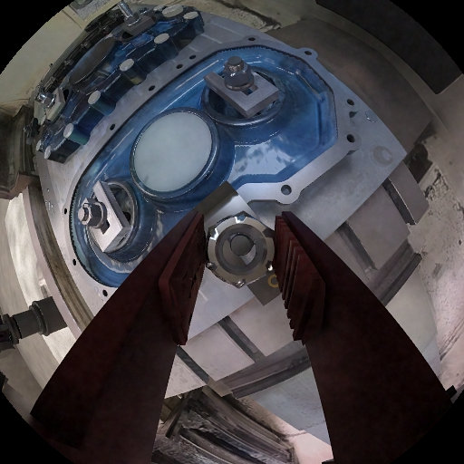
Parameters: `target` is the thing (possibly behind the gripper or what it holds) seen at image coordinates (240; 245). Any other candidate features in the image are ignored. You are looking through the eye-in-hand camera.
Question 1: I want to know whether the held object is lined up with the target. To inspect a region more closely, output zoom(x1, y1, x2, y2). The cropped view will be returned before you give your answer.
zoom(180, 190, 300, 310)
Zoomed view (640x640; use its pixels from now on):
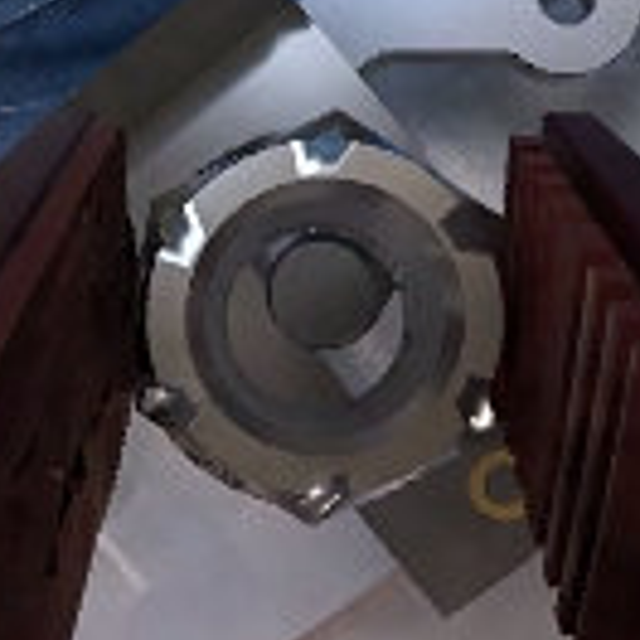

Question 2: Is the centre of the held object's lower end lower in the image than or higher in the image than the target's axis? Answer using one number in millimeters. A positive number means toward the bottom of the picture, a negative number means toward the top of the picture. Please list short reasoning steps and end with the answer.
Leading end at [315, 319], target at [321, 293]
Gap along the axis ≈ 36.6 mm
Pushed straight on, it lands at [352, 288]
Its miss has a component of 5.9 px toward the top of the picture
Scale that way ≈ 8.22 px/mm
Offset = 5.9 / 8.22 = 0.7 mm
So: -0.7

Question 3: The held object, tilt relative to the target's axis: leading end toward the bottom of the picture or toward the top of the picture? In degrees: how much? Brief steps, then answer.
Leading end at [315, 319]
20 mm back along its center line: [323, 317]
If it were straight, that would be at [278, 350]
The difference has a component of 32.5 px toward the top of the picture
At about 14.86 px/mm, that's 32.5 / 14.86 = 2.2 mm
Its tail end leans asin(2.2 / 20) = 6° that way, so its leading end points toward the bottom of the picture
So: 6° down

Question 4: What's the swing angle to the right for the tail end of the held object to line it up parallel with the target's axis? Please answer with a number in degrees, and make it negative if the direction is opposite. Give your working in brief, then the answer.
Leading end at [315, 319]
20 mm back along its center line: [323, 317]
If it were straight, that would be at [278, 350]
The difference has a component of 44.3 px to the right
At about 14.85 px/mm, that's 44.3 / 14.85 = 3.0 mm
Its tail end leans asin(3.0 / 20) = 9° that way, so its leading end points to the left
So: -9

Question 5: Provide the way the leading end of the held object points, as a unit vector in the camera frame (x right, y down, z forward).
[0.01, 0.10, 1.00]

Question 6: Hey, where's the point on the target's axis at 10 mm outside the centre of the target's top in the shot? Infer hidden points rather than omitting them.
[310, 300]
